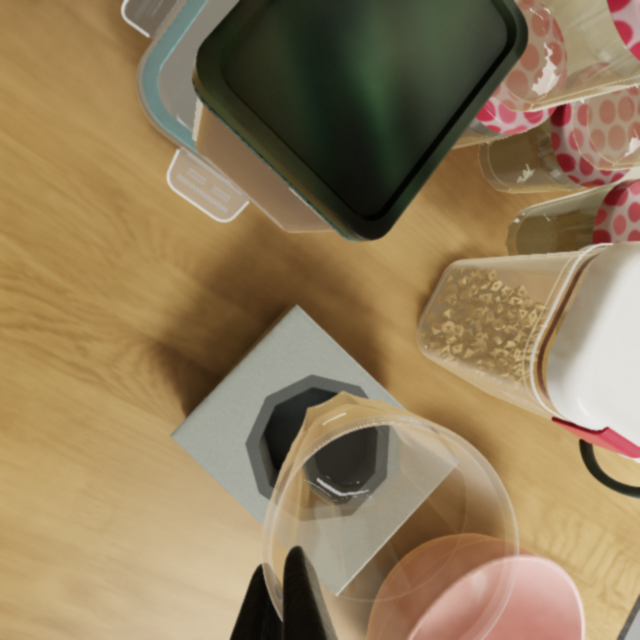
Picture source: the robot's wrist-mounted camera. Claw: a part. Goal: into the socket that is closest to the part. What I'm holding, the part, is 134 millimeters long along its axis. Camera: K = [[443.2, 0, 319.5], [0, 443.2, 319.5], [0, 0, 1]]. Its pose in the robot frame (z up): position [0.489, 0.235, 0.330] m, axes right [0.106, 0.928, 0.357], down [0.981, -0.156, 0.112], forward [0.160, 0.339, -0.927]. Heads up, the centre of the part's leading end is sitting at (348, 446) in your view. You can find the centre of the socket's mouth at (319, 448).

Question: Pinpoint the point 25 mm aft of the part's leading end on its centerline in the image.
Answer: (352, 457)
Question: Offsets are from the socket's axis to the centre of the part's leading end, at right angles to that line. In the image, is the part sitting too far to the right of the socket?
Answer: Yes
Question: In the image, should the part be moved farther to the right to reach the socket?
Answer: No
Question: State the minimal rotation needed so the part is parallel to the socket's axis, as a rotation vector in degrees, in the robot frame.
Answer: [0, 0, 0]
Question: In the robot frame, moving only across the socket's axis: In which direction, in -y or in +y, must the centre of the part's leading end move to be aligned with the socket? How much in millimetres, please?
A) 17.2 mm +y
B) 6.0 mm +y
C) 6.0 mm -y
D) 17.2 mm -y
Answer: D
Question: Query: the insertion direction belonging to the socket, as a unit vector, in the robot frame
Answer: [0.20, 0.30, -0.94]
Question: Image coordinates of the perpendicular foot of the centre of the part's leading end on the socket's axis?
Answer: (319, 449)
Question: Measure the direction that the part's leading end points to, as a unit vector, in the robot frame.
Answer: [0.20, 0.30, -0.94]
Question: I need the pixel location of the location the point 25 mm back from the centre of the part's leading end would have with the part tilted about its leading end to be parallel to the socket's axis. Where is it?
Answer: (352, 457)
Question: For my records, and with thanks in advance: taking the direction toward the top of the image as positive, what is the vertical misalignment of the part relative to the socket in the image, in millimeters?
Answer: +1.1 mm
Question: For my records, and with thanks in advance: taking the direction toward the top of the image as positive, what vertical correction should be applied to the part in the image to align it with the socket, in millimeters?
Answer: -1.1 mm
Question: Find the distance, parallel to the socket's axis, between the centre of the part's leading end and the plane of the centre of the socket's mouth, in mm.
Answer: Hard to tell when looking along the axis: roughly 0 to 8 mm. A side view would help.
